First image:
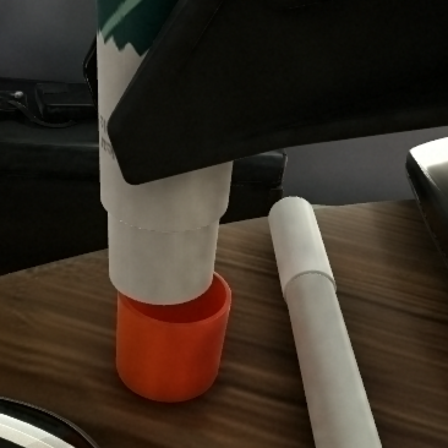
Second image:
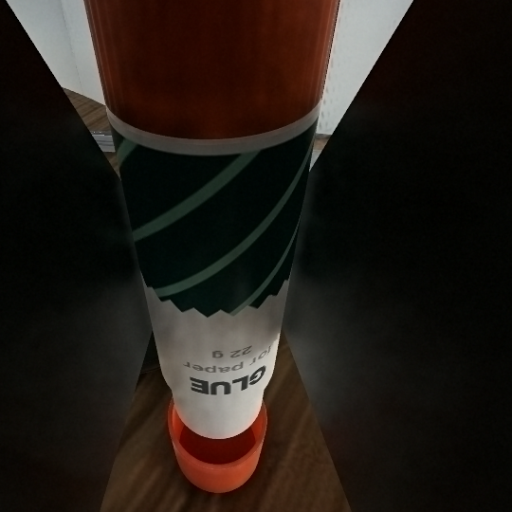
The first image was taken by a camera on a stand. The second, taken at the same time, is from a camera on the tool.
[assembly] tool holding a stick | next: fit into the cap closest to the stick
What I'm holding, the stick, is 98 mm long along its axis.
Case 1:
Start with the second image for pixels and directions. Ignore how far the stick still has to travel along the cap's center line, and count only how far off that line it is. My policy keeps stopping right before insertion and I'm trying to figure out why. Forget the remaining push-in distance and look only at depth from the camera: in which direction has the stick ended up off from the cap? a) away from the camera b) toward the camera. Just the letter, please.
a

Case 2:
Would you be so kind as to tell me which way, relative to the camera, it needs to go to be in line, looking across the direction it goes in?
Toward the camera

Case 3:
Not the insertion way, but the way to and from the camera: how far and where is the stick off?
3.7 mm too far from the camera

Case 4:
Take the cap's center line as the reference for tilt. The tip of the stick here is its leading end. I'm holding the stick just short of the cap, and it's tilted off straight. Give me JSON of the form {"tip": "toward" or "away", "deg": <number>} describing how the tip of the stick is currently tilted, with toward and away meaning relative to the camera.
{"tip": "toward", "deg": 2}

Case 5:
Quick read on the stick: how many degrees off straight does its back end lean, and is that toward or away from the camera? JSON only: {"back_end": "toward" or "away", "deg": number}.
{"back_end": "away", "deg": 2}
